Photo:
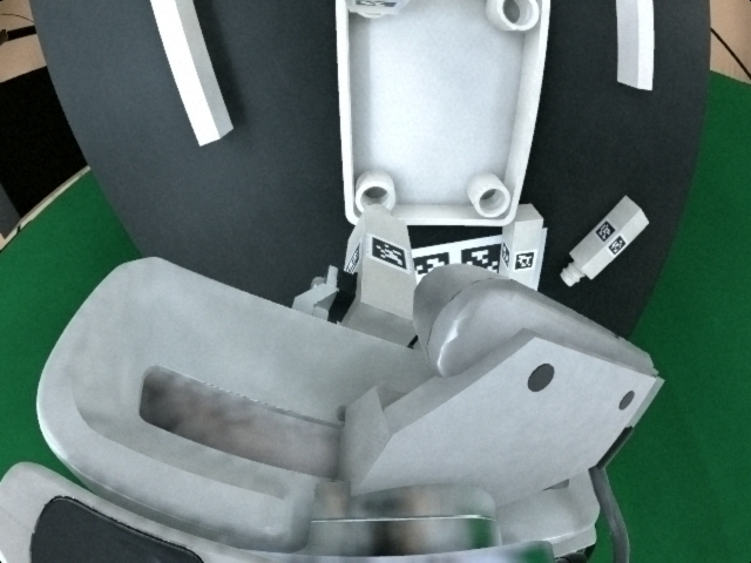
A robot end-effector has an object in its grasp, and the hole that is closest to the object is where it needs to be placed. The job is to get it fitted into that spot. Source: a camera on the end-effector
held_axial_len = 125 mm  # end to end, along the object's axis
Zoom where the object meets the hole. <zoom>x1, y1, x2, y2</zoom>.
<zoom>300, 140, 460, 300</zoom>
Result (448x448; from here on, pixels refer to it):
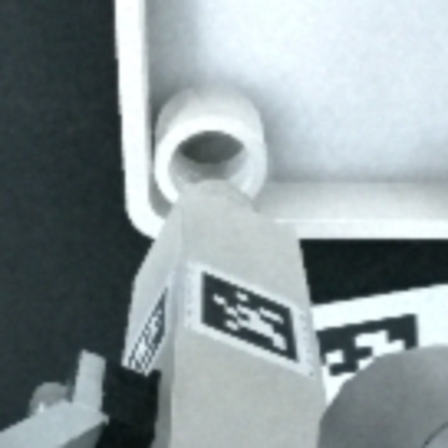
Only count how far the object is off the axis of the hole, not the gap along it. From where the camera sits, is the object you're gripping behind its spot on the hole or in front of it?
Behind
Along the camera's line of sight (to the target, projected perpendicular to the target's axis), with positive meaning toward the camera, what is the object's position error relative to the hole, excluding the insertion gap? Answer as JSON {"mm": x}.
{"mm": -2.9}
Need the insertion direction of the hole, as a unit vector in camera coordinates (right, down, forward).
[-0.03, -0.66, 0.75]
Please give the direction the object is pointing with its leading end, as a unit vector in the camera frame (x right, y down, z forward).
[0.00, -0.59, 0.81]
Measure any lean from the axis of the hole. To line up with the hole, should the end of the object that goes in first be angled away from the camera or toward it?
toward
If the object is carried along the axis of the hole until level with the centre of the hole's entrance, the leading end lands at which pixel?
[212, 177]
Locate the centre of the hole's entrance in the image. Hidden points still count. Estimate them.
[210, 168]
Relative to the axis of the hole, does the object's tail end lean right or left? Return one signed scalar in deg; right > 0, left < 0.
-1
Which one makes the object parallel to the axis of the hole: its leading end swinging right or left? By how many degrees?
Left, 1 deg
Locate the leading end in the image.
[214, 211]
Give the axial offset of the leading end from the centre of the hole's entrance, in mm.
20.3 mm
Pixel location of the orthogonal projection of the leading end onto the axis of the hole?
[212, 202]
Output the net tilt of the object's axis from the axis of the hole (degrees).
6 deg
